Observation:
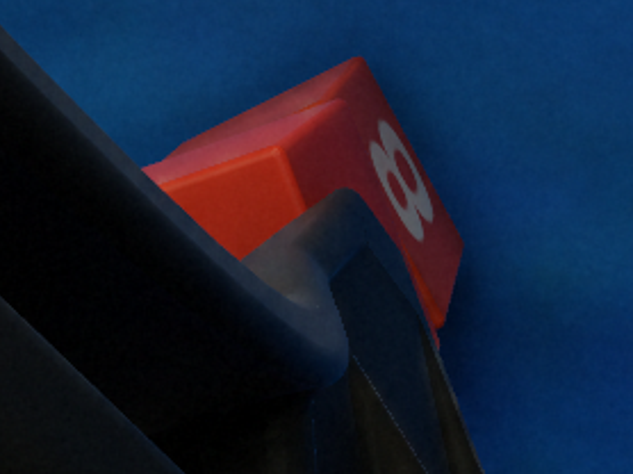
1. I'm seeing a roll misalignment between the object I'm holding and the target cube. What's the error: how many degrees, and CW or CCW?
6° CW
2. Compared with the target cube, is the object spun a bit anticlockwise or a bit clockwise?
clockwise
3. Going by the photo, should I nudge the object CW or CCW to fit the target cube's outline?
Nudge it 6° CCW.
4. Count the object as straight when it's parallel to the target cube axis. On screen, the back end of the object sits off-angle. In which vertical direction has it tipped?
Up
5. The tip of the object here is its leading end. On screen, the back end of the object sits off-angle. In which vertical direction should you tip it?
Down
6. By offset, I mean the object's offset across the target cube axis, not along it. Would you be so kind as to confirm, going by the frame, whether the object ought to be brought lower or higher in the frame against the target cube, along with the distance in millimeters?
Lower, 2 mm
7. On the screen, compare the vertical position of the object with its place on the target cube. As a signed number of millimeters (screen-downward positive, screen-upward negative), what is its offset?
-2 mm
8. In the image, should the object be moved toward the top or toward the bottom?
Bottom
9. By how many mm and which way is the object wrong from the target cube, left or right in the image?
1 mm right
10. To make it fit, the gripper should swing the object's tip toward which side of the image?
Left
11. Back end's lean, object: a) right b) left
b
